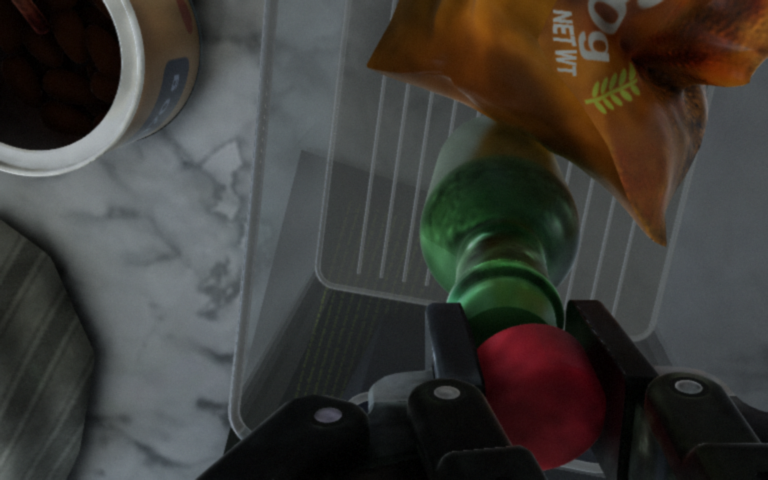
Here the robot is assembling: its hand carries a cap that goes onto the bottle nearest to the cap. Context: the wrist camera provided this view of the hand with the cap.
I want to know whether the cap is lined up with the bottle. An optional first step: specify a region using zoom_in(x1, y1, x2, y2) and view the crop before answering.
zoom_in(370, 230, 620, 480)
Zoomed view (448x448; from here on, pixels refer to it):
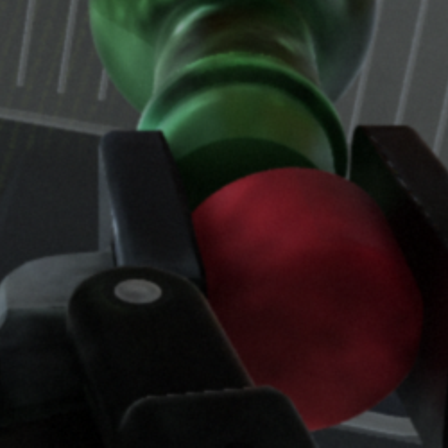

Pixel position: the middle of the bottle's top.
(243, 227)

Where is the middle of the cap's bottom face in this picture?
(279, 261)

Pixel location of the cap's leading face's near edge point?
(275, 166)

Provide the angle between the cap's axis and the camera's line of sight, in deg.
38°

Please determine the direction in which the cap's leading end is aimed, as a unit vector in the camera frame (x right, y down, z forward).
[-0.06, -0.44, 0.89]

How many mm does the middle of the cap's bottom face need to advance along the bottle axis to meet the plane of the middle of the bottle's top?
4.7 mm

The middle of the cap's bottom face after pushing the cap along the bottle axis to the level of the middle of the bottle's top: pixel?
(277, 242)

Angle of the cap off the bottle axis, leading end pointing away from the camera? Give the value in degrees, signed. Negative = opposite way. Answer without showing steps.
-11

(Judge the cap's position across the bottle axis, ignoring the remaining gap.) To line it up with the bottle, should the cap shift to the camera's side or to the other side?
the camera's side

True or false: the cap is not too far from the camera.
False

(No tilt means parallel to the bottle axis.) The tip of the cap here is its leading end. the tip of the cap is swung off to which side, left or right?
left

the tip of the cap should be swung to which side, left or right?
right

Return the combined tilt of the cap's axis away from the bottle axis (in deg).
14°
